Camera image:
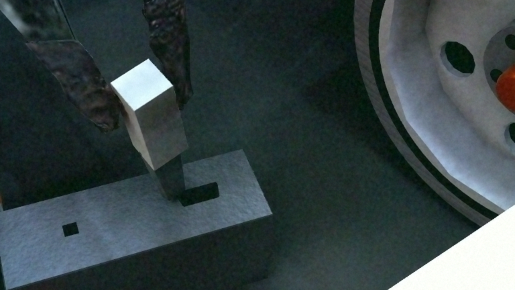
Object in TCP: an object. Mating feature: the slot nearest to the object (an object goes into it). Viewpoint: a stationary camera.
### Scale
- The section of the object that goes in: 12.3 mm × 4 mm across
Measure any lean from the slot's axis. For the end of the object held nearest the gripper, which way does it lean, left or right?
left
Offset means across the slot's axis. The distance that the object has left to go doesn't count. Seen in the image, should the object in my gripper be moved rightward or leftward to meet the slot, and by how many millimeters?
Rightward, 8 mm
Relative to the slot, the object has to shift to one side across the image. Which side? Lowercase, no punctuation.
right
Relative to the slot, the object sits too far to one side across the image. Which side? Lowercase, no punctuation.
left
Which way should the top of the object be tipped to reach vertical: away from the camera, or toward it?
away
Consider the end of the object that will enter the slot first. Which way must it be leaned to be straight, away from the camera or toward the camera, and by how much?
Toward the camera, 10°
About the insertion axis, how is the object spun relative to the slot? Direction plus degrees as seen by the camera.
CCW 18°
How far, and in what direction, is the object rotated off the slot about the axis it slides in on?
18 degrees counterclockwise
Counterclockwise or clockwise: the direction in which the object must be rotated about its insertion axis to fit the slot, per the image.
clockwise
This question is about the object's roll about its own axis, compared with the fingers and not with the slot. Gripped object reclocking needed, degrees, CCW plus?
-16°
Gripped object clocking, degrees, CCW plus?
+16°
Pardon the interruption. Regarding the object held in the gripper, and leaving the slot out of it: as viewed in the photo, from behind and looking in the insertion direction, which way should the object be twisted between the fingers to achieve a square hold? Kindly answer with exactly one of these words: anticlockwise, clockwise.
clockwise
